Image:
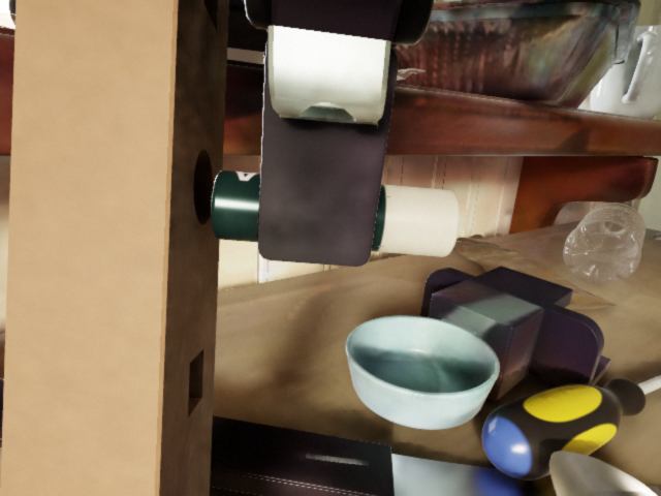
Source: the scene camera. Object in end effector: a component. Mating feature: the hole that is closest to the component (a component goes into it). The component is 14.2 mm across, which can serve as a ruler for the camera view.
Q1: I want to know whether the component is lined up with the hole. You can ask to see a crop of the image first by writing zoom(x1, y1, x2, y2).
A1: zoom(180, 20, 580, 420)
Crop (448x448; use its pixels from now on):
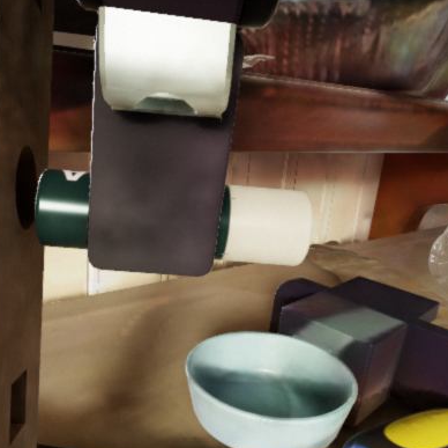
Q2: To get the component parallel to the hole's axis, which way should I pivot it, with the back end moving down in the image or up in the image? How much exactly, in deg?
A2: 2° up
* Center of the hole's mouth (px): (27, 188)
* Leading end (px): (40, 207)
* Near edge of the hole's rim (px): (15, 187)
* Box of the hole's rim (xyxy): [15, 145, 36, 230]
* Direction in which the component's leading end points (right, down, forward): [-0.99, -0.08, -0.06]
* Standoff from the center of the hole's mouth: 3 mm
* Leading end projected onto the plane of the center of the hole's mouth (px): (24, 206)
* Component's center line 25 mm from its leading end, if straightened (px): (175, 213)
